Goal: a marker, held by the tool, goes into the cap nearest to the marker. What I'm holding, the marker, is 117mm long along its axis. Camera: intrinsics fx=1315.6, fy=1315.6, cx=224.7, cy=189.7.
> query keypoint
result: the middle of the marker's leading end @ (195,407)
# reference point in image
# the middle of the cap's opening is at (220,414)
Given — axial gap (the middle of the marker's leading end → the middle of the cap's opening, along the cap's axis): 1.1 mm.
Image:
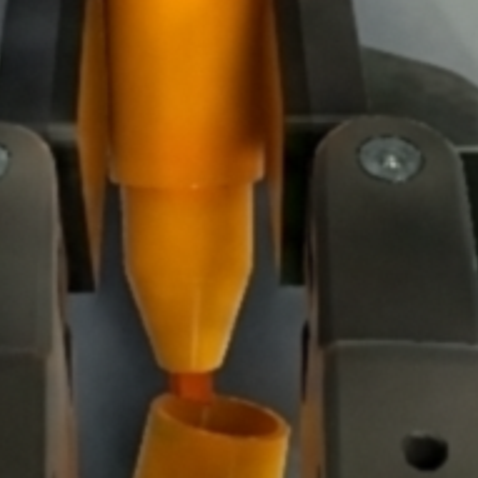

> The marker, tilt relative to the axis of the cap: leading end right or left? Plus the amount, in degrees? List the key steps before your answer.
Leading end at (195,407)
30 mm back along its center line: (190,140)
If it were straight, that would be at (244,145)
The difference has a component of 53.7 px left
At about 9.2 px/mm, that's 53.7 / 9.2 = 5.8 mm
Its rear end leans asin(5.8 / 30) = 11° that way, so its leading end points right
Answer: 11° right

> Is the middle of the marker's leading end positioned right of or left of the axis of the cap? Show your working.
Leading end at (195,407), cap at (220,414)
Gap along the axis ≈ 1.1 mm
Pushed straight in, it lands at (193,416)
Its miss has a component of 26.6 px left
Scale that way ≈ 8.85 px/mm
Offset = 26.6 / 8.85 = 3.0 mm
Answer: left

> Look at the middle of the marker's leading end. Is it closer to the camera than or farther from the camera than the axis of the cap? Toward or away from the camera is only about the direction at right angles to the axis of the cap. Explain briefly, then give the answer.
Leading end at (195,407), cap at (220,414)
Gap along the axis ≈ 1.1 mm
Pushed straight in, it lands at (193,416)
Its miss has a component of 6.6 px closer to the camera
Scale that way ≈ 2.69 px/mm
Offset = 6.6 / 2.69 = 2.5 mm
Answer: closer

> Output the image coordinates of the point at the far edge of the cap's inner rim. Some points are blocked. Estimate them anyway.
(223,397)

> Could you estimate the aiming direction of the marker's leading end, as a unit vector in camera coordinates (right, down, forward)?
[0.01, 0.99, 0.15]

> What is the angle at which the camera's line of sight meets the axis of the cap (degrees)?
73

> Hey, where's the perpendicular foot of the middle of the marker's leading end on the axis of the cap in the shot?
(222,405)
